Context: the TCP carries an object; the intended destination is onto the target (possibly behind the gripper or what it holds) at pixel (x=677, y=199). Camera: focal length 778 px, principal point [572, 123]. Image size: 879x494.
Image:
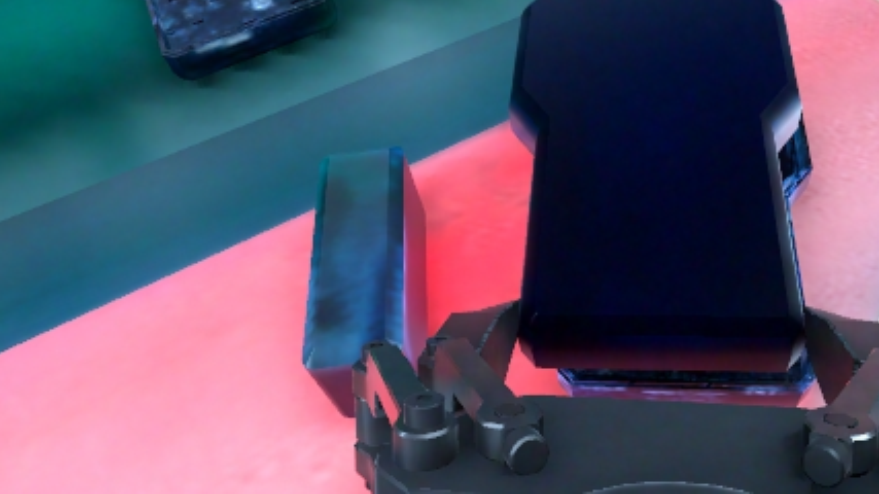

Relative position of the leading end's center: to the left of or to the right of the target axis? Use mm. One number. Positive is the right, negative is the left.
-9.3
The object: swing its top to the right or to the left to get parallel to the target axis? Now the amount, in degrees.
right, 0.6°
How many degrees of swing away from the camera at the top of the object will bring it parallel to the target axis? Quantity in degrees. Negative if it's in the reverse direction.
0.3
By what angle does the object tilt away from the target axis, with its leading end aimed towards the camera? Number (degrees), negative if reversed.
-0.3
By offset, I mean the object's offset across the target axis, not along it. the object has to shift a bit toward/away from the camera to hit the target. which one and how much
away, 8.1 mm
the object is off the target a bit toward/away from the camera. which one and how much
toward, 8.1 mm
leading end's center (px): [653, 169]
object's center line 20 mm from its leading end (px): [654, 133]
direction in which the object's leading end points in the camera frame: [0.07, 0.65, 0.76]
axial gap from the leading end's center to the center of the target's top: 28.5 mm
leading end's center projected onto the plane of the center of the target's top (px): [651, 215]
